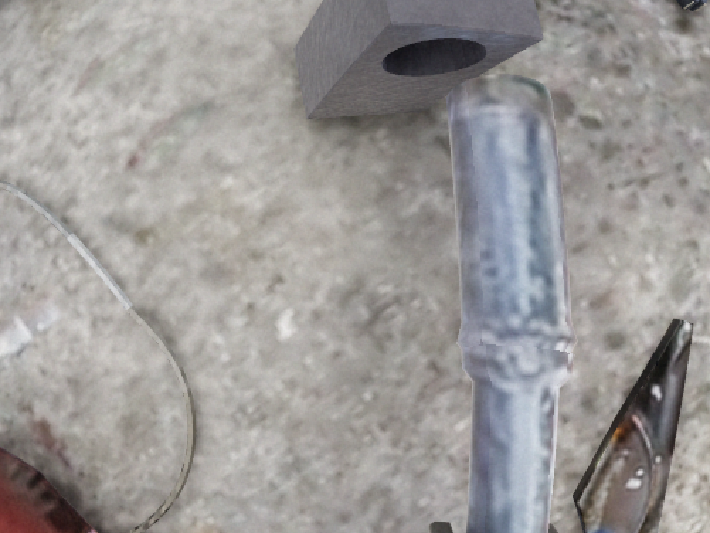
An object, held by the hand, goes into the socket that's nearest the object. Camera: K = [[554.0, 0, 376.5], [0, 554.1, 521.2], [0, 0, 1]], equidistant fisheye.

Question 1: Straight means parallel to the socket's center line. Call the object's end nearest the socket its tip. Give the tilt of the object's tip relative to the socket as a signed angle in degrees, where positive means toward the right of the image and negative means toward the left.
+3.6°

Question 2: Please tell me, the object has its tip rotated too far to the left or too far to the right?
Too far to the right.

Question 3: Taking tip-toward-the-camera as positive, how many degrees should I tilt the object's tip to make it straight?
12.6 degrees

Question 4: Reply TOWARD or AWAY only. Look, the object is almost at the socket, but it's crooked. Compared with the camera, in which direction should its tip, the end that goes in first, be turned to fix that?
TOWARD

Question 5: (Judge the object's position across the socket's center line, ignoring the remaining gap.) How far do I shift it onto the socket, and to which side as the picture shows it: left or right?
16 mm to the left

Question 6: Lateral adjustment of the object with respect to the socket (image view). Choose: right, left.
Left

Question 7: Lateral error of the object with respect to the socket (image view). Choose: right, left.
Right
